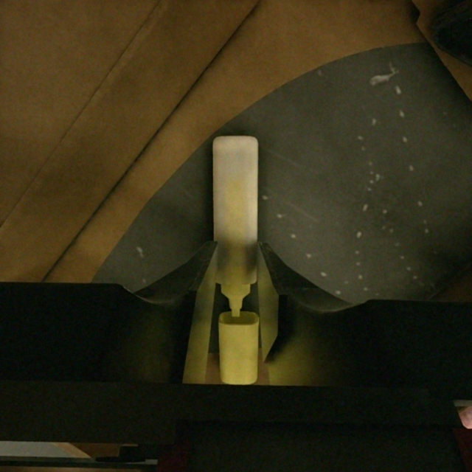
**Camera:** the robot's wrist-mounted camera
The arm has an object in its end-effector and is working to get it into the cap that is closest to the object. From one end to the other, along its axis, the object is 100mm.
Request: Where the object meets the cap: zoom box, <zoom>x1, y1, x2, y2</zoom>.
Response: <zoom>190, 240, 290, 340</zoom>
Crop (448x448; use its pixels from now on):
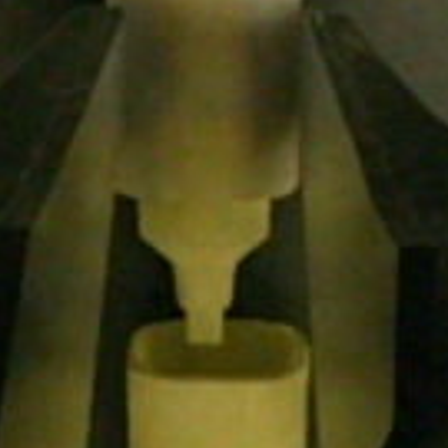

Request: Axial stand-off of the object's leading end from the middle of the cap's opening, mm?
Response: 2 mm

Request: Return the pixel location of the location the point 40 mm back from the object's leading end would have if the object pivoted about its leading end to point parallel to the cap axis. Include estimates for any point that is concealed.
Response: [202, 51]

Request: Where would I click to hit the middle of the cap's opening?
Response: [217, 349]

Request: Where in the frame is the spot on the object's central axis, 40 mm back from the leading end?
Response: [203, 48]

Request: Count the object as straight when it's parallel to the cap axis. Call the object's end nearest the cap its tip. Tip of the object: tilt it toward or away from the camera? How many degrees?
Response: Away, 2°

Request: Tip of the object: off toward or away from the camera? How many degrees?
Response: Toward, 2°

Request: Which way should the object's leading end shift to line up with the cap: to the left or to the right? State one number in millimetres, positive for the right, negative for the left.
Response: 2

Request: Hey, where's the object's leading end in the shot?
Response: [204, 341]

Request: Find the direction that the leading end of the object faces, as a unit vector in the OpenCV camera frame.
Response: [0.00, 0.98, 0.22]

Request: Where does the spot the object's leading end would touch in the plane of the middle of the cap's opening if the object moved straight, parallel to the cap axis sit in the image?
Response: [204, 356]

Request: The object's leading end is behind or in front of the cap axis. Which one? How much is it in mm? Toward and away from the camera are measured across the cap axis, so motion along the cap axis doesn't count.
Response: In front, 2 mm

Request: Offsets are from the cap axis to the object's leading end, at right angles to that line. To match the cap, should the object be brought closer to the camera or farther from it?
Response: Farther

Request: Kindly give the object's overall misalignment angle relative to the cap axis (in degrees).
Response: 2°
